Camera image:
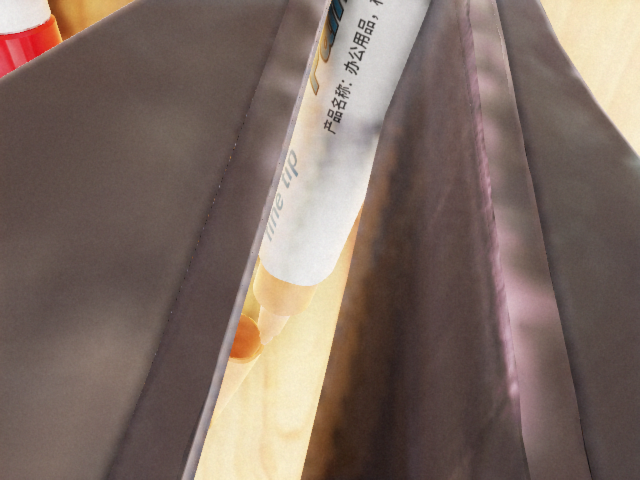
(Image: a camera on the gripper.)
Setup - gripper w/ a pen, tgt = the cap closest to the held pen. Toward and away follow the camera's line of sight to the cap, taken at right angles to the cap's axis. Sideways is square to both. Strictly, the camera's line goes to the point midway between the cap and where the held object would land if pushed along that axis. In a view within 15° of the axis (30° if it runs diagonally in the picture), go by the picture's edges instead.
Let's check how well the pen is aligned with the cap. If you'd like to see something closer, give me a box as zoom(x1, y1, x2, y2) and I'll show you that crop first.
zoom(140, 200, 380, 440)
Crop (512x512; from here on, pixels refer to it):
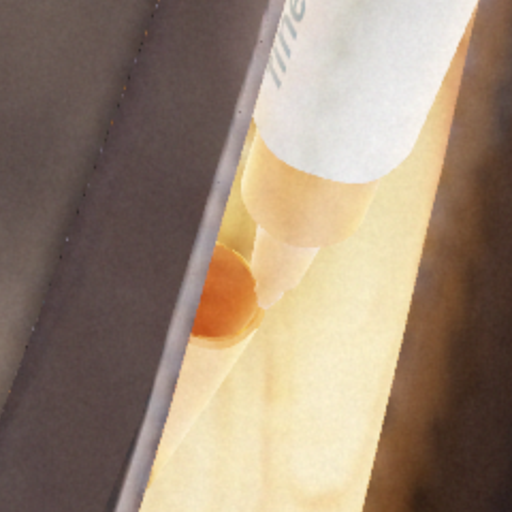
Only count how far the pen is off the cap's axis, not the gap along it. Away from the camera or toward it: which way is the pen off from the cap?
toward
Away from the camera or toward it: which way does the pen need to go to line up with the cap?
away
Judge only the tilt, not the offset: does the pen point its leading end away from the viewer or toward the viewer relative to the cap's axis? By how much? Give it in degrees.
away, 6°
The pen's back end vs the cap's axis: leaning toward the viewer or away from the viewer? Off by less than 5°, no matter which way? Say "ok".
toward
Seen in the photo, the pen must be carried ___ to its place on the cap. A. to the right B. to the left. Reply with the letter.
B
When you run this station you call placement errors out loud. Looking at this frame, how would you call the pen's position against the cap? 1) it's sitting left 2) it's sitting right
2
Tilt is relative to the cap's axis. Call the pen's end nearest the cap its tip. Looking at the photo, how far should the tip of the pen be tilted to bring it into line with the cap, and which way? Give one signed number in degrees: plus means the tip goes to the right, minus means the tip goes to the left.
-8°
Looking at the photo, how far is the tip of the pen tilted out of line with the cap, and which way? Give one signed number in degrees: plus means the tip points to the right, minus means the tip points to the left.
8°
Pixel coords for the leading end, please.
(263, 304)
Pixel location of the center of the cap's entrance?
(200, 286)
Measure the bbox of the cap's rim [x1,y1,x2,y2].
[142, 237, 257, 337]
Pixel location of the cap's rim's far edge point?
(225, 248)
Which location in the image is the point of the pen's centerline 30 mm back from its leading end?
(352, 64)
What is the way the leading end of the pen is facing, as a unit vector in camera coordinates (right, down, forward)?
[-0.27, 0.68, 0.69]
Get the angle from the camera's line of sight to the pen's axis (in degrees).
37°
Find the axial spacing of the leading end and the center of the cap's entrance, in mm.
4.7 mm
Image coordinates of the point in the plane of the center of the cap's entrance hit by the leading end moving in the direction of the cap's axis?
(243, 334)
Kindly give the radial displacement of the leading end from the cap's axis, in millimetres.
5.9 mm
